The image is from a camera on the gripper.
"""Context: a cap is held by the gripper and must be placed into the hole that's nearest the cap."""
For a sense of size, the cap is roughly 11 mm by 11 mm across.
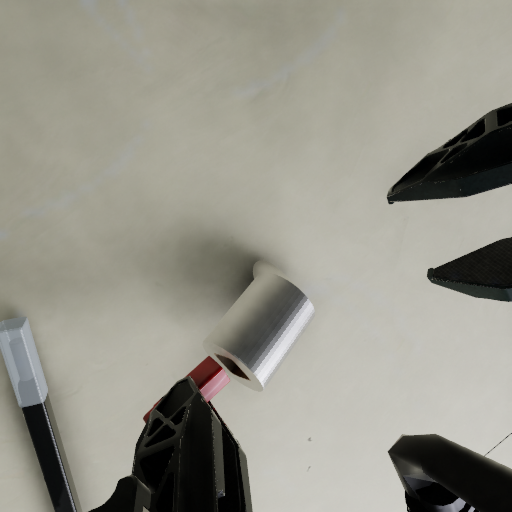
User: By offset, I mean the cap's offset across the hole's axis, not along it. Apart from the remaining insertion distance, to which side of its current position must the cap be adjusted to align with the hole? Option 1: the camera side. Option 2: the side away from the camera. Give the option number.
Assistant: 2

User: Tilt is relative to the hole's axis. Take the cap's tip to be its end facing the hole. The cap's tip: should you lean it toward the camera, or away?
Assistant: away

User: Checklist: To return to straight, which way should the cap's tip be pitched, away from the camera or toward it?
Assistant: The tip should be pitched 5° away from the camera.

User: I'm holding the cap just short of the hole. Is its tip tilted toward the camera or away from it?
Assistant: Toward the camera.

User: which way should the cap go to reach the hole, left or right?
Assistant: right

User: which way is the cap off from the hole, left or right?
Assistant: left

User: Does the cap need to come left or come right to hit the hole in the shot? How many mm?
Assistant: Right, 4 mm

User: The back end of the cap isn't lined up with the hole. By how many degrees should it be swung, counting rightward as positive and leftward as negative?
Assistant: +10°
